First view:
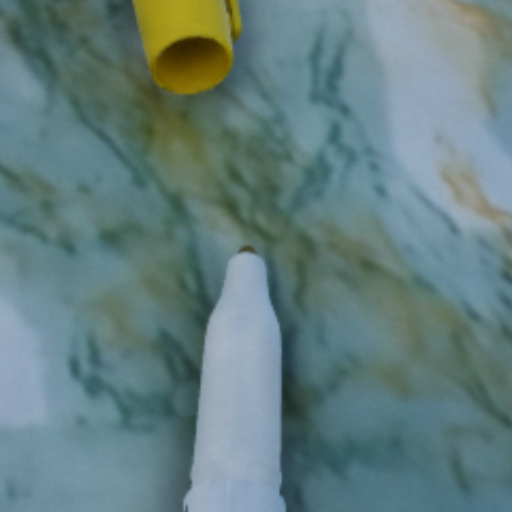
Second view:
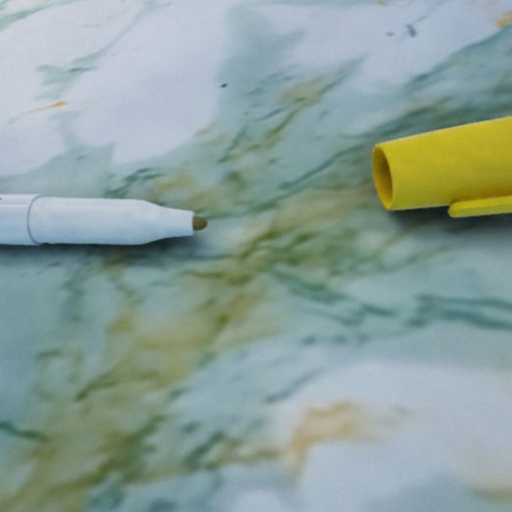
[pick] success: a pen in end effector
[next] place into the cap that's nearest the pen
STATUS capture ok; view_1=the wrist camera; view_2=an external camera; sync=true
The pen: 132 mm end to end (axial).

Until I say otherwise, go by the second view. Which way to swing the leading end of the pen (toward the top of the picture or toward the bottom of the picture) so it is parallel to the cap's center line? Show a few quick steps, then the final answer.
Leading end at (207, 223)
30 mm back along its center line: (52, 220)
If it were straight, that would be at (44, 247)
The difference has a component of 26.2 px toward the top of the picture
At about 5.26 px/mm, that's 26.2 / 5.26 = 5.0 mm
Its tail end leans asin(5.0 / 30) = 10° that way, so its leading end points toward the bottom of the picture
So: up
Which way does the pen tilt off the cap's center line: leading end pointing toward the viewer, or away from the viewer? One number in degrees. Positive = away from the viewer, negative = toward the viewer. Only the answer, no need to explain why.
-8
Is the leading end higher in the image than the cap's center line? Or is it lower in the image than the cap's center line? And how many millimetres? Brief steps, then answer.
Leading end at (207, 223), cap at (382, 177)
Gap along the axis ≈ 27.4 mm
Pushed straight in, it lands at (386, 197)
Its miss has a component of 20.3 px toward the bottom of the picture
Scale that way ≈ 6.45 px/mm
Offset = 20.3 / 6.45 = 3.1 mm
So: 3.1 mm lower
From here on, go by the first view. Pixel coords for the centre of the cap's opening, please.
(192, 65)
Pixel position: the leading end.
(247, 246)
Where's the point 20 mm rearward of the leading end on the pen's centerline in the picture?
(240, 394)
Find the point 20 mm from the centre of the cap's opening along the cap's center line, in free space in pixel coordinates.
(218, 186)
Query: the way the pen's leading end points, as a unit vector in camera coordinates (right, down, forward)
[0.09, -0.79, 0.61]
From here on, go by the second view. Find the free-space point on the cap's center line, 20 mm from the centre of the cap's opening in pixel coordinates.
(249, 198)
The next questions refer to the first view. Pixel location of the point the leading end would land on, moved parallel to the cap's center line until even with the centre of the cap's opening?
(209, 76)
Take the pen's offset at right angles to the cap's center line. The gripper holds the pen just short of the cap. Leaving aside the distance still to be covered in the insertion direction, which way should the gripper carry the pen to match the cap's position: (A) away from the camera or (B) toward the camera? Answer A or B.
B
